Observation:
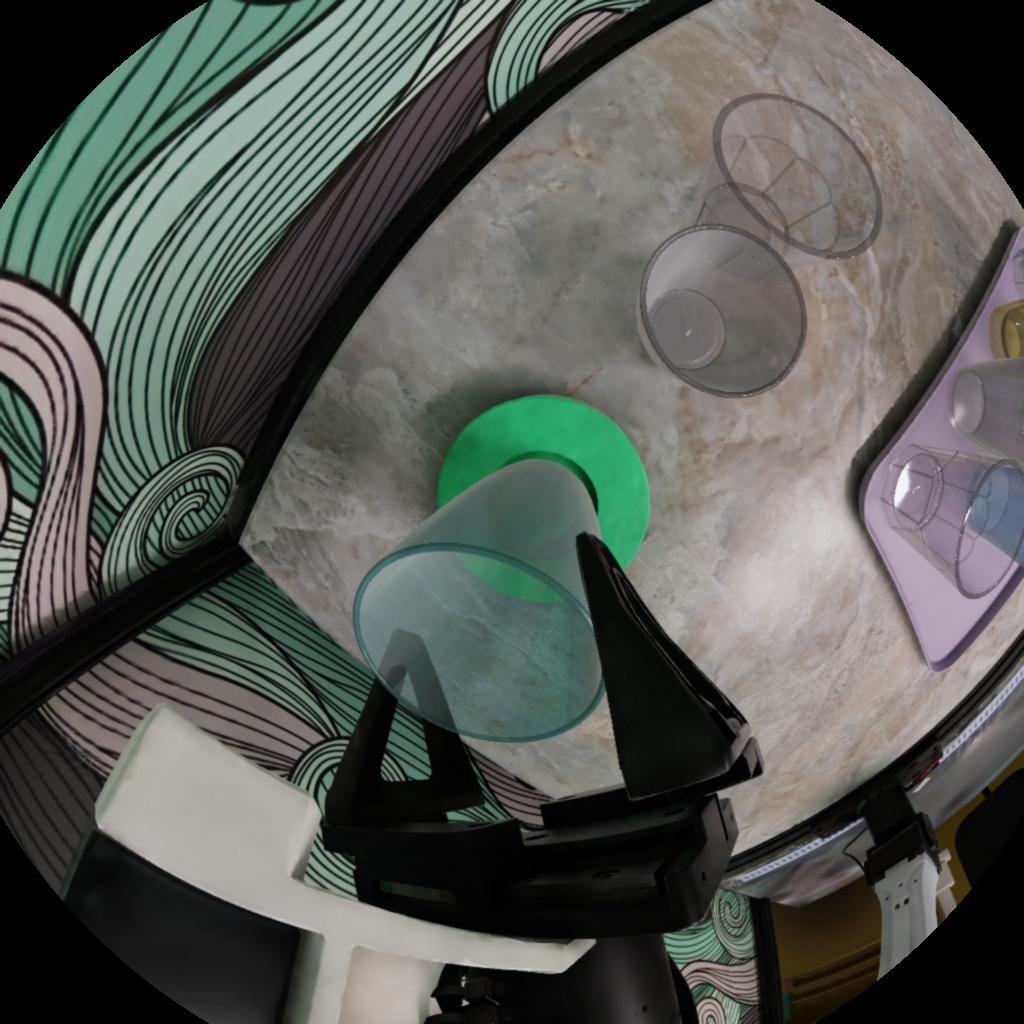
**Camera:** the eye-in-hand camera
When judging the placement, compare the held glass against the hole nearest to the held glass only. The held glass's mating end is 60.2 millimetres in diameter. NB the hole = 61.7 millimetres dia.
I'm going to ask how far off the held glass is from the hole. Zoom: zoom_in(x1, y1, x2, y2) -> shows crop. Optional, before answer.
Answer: zoom_in(390, 360, 740, 710)
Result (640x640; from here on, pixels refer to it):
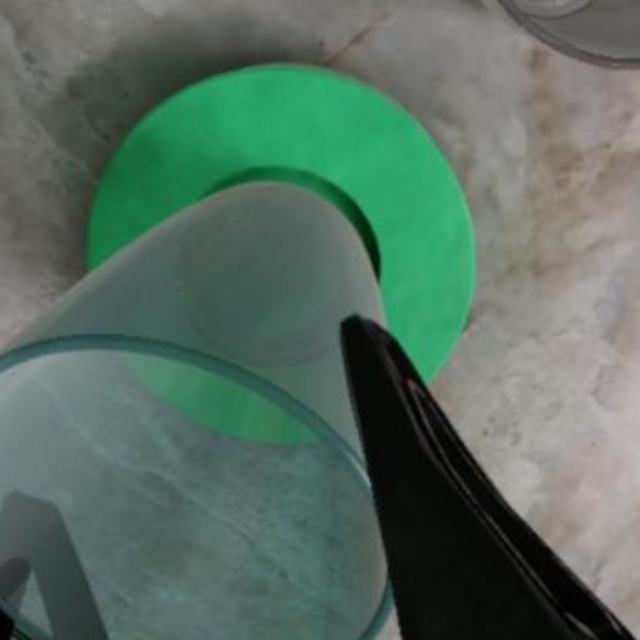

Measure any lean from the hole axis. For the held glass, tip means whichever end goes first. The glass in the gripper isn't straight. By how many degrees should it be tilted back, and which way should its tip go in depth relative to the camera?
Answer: 6°, tip away from the camera

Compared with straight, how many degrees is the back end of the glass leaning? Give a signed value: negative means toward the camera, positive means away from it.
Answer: +6°

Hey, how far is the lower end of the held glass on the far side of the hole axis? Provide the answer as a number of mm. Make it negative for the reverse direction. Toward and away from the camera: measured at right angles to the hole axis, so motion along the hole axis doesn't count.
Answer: 0

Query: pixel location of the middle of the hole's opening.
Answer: x=275, y=269

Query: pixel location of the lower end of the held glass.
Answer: x=272, y=273

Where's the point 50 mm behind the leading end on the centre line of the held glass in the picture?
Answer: x=235, y=359

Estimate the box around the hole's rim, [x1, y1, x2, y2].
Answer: [173, 166, 380, 365]

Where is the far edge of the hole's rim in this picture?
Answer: x=240, y=358

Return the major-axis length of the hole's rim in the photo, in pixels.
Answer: 210 px

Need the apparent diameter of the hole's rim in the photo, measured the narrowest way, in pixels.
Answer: 198 px

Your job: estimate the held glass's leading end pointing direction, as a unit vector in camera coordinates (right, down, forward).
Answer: [0.22, -0.40, 0.89]

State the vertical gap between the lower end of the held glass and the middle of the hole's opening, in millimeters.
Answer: 3 mm

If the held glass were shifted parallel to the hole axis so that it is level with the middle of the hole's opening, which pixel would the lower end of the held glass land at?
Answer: x=273, y=270

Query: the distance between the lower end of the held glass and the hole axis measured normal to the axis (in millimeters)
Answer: 1 mm

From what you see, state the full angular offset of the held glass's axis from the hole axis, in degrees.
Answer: 6°
